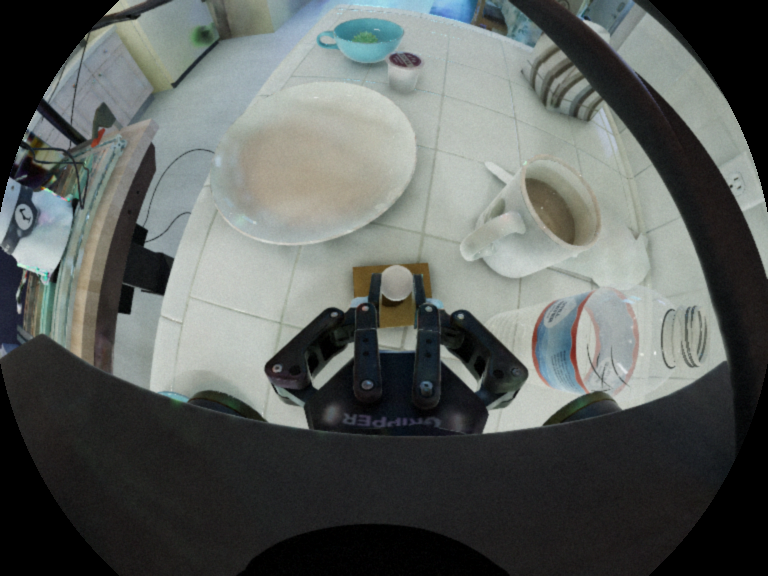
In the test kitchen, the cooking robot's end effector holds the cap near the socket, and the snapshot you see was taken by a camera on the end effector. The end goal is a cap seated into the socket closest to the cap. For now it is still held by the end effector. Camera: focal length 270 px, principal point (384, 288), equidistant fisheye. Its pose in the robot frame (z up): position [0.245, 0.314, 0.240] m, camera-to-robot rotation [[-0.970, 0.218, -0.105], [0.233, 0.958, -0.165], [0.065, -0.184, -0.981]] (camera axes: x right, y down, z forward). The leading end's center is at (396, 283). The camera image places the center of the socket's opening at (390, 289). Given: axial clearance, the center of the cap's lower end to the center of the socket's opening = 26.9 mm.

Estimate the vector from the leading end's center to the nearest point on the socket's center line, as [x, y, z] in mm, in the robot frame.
[2.0, -1.0, 0.0]
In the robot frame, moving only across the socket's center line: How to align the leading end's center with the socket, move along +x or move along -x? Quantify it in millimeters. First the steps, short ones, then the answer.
Move right ≈ -2.2 mm, along [-0.97, 0.23, 0.00]
Move toward the bottom of the picture ≈ -0.5 mm, along [0.23, 0.97, 0.00]
x: -2.2 × -0.97 + -0.5 × 0.23 = 2.0 mm
Final answer: 2.0 mm +x
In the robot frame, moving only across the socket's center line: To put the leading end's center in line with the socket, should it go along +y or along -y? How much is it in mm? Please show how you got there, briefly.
Move right ≈ -2.2 mm, along [-0.97, 0.23, 0.00]
Move toward the bottom of the picture ≈ -0.5 mm, along [0.23, 0.97, 0.00]
y: -2.2 × 0.23 + -0.5 × 0.97 = -1.0 mm
Final answer: 1.0 mm -y
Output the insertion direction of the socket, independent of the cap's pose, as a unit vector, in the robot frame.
[0.00, 0.00, -1.00]
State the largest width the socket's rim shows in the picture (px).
36
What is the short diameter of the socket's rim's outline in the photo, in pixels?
35
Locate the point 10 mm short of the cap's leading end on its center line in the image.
(396, 282)
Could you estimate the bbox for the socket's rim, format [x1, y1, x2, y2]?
[372, 272, 407, 307]
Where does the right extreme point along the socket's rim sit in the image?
(408, 289)
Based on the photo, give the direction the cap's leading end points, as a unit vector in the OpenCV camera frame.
[0.02, 0.08, 1.00]
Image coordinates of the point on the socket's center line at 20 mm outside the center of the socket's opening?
(392, 285)
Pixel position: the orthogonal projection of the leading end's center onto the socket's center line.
(393, 283)
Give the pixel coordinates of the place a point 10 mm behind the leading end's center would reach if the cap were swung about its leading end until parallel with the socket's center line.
(397, 281)
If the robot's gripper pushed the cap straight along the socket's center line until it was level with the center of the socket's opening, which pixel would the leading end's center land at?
(392, 290)
